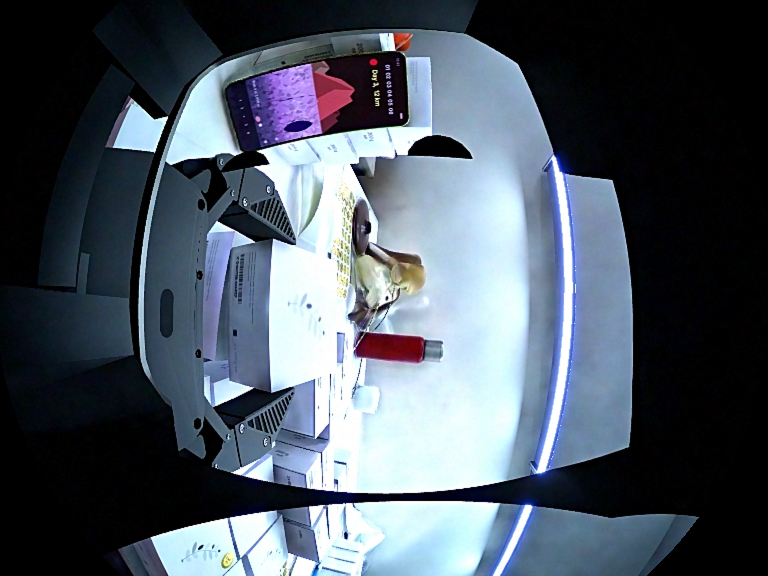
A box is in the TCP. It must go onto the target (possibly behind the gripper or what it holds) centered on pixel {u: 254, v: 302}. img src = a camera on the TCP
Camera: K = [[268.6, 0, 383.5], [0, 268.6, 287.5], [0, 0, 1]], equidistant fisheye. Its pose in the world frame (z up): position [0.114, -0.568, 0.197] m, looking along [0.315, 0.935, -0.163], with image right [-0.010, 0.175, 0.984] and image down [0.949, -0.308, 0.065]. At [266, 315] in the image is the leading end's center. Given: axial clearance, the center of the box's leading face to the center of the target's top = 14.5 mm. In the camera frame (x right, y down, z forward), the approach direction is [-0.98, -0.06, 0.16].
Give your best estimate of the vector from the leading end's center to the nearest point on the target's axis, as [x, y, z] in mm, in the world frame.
[-9.4, 3.4, 0.0]
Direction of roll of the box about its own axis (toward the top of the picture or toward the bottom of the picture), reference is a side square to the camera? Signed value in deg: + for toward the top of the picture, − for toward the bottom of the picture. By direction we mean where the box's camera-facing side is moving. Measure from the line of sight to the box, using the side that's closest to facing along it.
0
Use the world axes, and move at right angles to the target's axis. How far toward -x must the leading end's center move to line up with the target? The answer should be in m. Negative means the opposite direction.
0.009
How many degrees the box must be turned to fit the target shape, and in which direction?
5° clockwise
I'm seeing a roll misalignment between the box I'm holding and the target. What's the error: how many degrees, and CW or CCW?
5° CCW
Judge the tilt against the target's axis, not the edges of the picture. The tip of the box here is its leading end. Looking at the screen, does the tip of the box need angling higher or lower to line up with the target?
Higher
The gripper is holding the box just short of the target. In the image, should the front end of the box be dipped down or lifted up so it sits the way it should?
up
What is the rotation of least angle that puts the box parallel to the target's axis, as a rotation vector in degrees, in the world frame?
[-9, 9, 0]
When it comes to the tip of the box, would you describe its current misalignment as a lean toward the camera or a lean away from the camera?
Away
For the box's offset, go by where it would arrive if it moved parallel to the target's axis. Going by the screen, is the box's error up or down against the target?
The error is down on the screen.
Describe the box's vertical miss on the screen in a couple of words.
Too far down
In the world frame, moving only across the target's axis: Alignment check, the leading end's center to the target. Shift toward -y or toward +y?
+y
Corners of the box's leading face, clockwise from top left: [231, 247], [298, 265], [297, 366], [229, 380]
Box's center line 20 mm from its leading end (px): [283, 315]
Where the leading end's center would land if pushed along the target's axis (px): [253, 313]
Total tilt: 12 degrees
